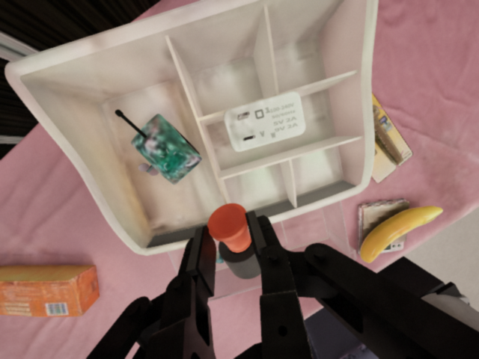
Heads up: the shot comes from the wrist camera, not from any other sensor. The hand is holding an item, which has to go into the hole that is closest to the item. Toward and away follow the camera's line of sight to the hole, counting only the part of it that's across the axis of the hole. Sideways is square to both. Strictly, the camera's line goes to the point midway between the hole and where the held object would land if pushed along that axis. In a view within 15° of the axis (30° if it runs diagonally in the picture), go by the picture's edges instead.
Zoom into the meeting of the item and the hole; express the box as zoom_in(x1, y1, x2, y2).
zoom_in(200, 190, 320, 310)
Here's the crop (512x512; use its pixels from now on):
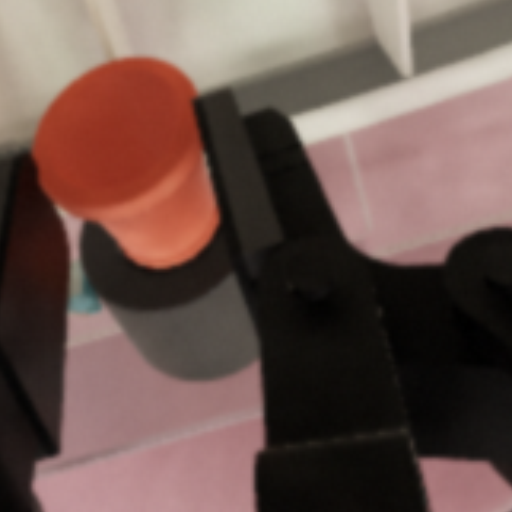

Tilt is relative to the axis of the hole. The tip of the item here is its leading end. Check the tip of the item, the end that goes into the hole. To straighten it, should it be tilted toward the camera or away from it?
Toward the camera

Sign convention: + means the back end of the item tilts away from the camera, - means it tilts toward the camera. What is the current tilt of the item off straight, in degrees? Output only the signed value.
-7

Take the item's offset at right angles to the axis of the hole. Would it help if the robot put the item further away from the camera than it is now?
Yes

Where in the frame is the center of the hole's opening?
(169, 215)

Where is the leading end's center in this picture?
(168, 214)

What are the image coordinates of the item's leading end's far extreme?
(146, 175)

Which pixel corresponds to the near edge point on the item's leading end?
(193, 258)

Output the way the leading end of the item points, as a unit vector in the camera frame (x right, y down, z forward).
[0.31, 0.72, 0.62]

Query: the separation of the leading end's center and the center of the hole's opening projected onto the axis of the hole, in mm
20 mm

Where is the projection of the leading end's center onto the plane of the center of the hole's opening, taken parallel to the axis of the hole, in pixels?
(200, 272)

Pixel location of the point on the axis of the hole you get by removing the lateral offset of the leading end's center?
(137, 159)
